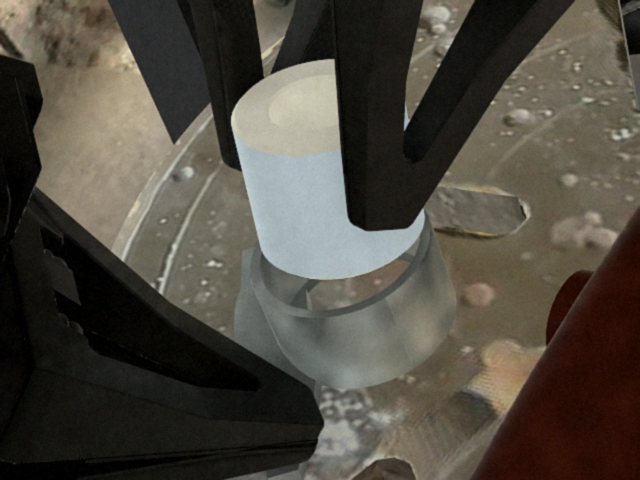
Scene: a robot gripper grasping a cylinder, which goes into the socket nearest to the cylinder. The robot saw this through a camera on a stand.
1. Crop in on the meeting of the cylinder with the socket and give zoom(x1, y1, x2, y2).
zoom(170, 0, 540, 370)
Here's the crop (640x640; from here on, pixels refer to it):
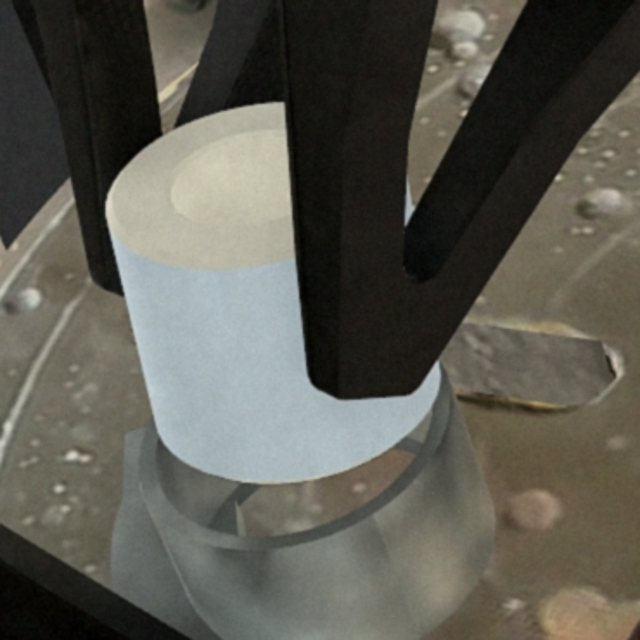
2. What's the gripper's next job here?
Tilt the cylinder's top 8° to the left and 6° toward the viewer, pivoting on its lower end. Move the cylinder 1.8 mm to the left and 1.4 mm away from the viewer. Then guide it straight in.
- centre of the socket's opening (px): [292, 428]
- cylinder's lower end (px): [299, 403]
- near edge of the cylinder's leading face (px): [333, 483]
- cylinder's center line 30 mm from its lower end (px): [255, 192]
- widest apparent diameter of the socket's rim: 289 px
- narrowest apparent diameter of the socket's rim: 192 px
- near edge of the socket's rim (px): [329, 522]
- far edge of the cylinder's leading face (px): [267, 329]
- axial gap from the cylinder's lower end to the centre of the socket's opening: 4.8 mm
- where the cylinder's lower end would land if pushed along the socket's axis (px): [309, 430]
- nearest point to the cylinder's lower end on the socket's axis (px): [281, 401]
